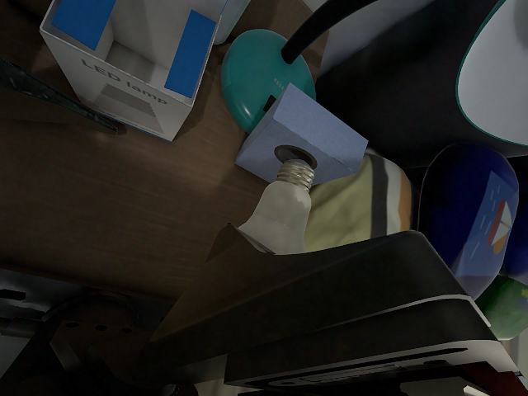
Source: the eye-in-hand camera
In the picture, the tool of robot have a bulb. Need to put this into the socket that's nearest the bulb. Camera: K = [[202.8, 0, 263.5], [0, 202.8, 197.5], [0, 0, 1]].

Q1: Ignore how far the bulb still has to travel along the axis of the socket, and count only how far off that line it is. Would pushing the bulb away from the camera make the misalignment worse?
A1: No
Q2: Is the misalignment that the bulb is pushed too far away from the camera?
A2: No
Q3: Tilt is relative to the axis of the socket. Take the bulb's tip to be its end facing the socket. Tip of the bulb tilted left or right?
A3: Left
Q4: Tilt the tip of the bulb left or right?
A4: Right
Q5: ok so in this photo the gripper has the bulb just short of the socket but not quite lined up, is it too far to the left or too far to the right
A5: too far to the right
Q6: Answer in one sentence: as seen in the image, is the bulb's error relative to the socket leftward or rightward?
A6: Its error is rightward.
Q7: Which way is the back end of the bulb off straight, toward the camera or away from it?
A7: Away from the camera, by 6°.
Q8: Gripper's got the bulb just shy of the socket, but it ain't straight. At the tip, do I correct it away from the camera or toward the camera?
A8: Away
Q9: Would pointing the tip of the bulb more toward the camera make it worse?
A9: Yes
